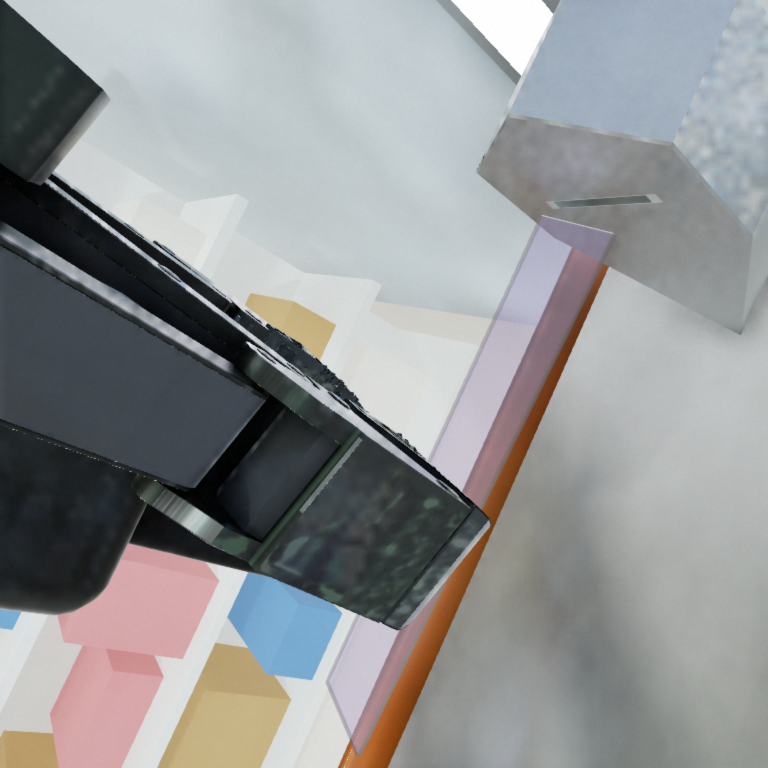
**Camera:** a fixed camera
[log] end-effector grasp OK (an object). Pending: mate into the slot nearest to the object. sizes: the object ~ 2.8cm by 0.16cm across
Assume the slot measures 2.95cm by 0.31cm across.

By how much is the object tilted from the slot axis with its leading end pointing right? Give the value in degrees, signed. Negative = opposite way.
+0.7
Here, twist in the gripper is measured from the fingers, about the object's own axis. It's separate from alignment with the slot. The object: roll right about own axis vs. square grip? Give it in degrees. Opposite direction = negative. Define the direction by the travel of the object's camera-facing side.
-5.8
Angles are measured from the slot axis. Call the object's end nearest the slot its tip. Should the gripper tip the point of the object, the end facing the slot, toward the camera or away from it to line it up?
Away from it
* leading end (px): (576, 224)
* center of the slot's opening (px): (599, 202)
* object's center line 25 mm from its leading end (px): (533, 314)
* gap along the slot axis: 7.4 mm
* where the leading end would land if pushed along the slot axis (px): (588, 198)
